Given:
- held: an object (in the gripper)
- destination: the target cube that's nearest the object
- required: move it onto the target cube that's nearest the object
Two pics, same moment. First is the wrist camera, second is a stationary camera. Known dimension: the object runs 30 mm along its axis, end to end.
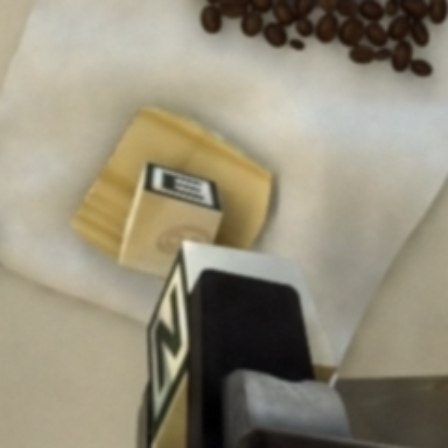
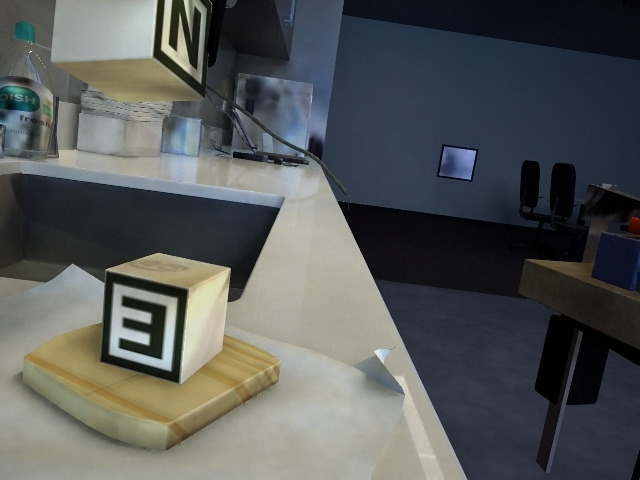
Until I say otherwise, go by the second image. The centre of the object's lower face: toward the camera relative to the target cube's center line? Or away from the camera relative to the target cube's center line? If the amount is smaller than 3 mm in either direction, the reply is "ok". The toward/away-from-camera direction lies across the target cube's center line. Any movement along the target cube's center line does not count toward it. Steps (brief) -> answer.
The second image: leading end at (133, 83), target cube at (172, 268)
The first image: leading end at (221, 294), target cube at (170, 240)
Let g be the gap along the axis, d the offset away from the second image's camera, and s the offset to the right in the second image
s ≈ -15.0 mm
In the second image it looks 50.7 mm out along the axis: 0.96 g + 0.27 d + 0.01 s = 50.7
In the first image it looks 13.3 mm out along the axis: 0.44 g + 0.87 d + 0.23 s = 13.3
Solving: g = 55.4 mm, d = -8.8 mm
So: toward
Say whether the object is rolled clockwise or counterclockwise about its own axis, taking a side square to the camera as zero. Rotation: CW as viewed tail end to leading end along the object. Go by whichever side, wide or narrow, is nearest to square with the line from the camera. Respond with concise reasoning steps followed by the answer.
Across its leading end, its midline runs from (87, 84) to (181, 81)
Square to the camera, that would run from (74, 72) to (187, 93)
So it's rolled about 35° clockwise
So: clockwise
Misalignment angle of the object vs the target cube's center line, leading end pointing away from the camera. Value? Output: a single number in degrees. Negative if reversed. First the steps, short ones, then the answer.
If it were straight, the object would be seen about 94° from end-on
It's seen about 109° from end-on
Its tail end leans 109 - 94 = 15° away from the camera, so its leading end points toward the camera
So: -15
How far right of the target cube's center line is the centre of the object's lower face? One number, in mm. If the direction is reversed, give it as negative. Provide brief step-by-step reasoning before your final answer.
Leading end at (133, 83), target cube at (172, 268)
Gap along the axis ≈ 55.2 mm
Pushed straight on, it lands at (120, 273)
Its miss has a component of 50.6 px left
Scale that way ≈ 3.38 px/mm
Offset = 50.6 / 3.38 = 15.0 mm
So: -15.0
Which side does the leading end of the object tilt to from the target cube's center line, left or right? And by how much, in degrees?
left, 1 deg
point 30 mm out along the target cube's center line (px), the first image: (171, 286)
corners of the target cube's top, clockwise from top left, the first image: (141, 189), (225, 212), (198, 288), (116, 268)
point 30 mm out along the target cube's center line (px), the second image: (180, 176)
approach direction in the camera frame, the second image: [-0.14, 0.97, 0.18]
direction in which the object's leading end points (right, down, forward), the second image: [-0.06, 1.00, -0.08]
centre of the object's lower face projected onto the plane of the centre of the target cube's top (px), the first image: (206, 205)
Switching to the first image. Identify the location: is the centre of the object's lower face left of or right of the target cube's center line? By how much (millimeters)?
right, 13.1 mm
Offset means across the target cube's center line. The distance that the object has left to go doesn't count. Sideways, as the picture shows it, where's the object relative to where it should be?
Too far right
